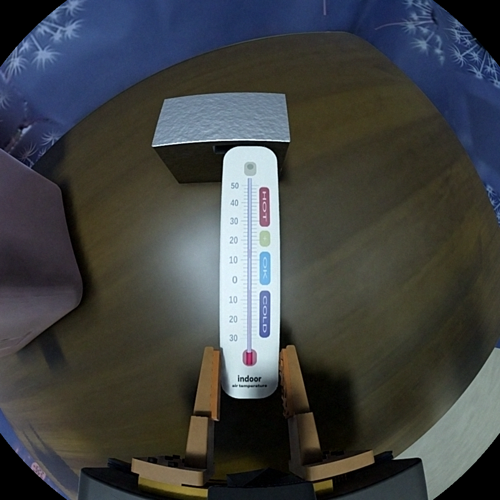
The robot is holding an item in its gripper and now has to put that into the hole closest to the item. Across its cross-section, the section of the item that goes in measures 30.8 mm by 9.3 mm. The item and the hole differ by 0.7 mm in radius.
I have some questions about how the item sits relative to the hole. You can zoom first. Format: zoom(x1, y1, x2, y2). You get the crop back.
zoom(120, 100, 360, 340)
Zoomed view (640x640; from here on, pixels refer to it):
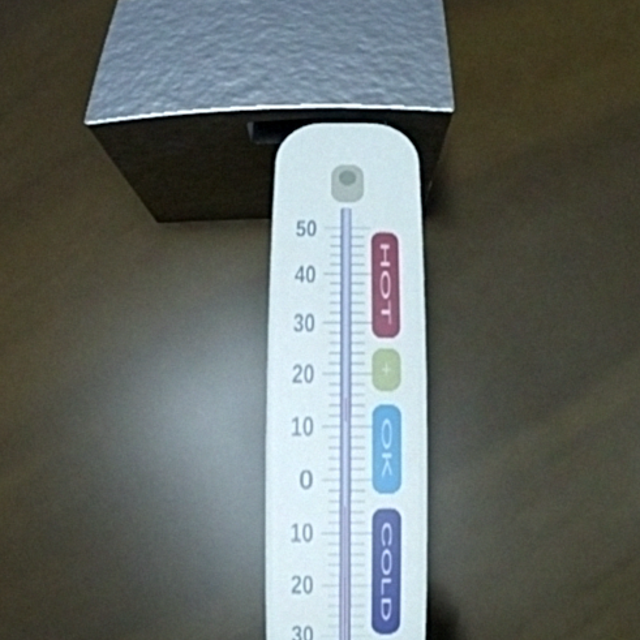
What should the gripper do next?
Shift the item 6.9 mm left and 4.0 mm farther from the camera. Then slide it straight in.
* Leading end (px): (347, 131)
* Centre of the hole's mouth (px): (317, 130)
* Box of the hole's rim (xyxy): [247, 118, 387, 143]
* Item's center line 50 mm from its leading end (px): (346, 345)
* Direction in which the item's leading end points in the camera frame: [0.00, -0.99, 0.12]
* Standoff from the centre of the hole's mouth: 2.8 mm
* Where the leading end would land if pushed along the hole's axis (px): (347, 122)
